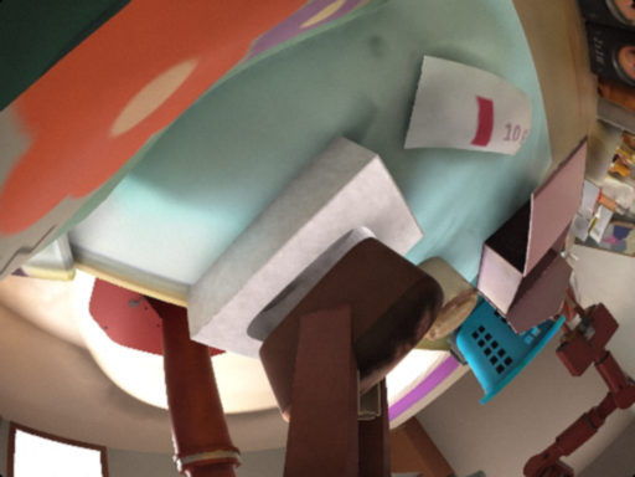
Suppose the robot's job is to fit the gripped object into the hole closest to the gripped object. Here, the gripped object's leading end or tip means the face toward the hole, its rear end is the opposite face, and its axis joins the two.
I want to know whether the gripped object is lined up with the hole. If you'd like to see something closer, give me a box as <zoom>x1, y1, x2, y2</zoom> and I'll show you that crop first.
<zoom>180, 150, 440, 410</zoom>
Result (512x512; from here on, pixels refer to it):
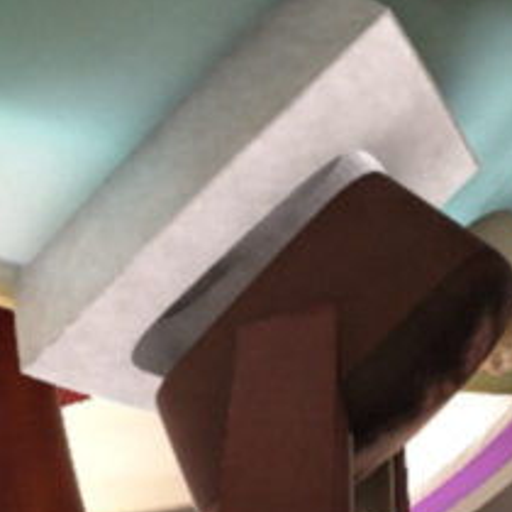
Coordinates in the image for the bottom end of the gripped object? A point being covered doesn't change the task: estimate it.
x=284, y=311
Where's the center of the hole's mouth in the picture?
x=259, y=278
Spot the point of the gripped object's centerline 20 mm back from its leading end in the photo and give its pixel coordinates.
x=325, y=365
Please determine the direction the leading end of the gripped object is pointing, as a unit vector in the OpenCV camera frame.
[-0.41, -0.38, 0.83]
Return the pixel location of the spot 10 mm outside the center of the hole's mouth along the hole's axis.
x=276, y=306
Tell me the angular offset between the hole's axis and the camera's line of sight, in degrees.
51
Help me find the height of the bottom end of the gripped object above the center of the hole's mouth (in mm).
11.2
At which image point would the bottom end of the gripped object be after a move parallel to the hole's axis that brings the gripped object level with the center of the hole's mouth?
x=265, y=280
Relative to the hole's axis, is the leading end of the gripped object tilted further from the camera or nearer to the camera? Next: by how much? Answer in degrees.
9° further
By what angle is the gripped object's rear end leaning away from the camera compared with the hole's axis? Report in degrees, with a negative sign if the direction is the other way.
-9
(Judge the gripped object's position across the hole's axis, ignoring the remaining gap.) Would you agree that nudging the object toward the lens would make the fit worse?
No
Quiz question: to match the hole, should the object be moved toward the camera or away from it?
Toward it
